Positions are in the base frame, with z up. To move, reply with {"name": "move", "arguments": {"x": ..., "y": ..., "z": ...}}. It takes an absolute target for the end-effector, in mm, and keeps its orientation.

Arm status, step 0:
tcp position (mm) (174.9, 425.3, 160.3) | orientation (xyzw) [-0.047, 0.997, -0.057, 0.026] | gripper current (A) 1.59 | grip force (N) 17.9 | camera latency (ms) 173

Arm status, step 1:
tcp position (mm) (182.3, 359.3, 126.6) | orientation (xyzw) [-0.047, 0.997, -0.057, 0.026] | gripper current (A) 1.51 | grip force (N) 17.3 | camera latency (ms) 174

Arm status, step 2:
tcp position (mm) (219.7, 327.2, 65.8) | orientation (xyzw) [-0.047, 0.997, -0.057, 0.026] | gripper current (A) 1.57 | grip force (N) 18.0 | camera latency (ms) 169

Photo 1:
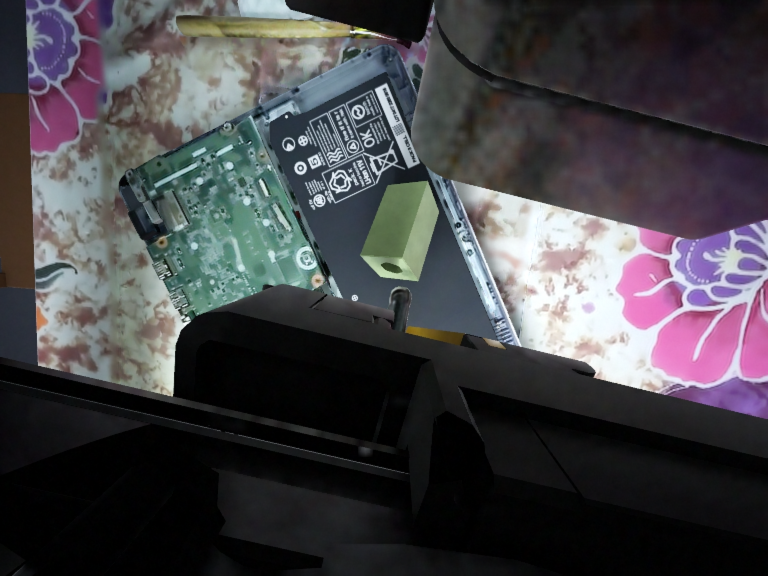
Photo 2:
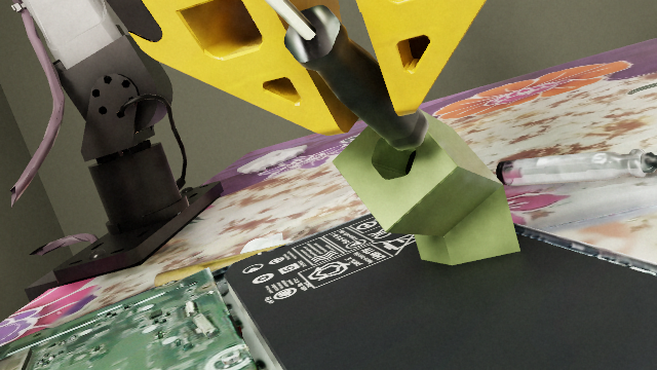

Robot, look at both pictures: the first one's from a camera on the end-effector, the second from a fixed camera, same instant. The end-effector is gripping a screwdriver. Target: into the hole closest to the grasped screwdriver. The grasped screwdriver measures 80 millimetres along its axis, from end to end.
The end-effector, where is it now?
(219.7, 327.2, 65.8)
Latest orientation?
[-0.047, 0.997, -0.057, 0.026]
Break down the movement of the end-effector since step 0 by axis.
(44.8, -98.1, -94.5)
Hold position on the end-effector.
{"name": "move", "arguments": {"x": 219.7, "y": 327.2, "z": 65.8}}
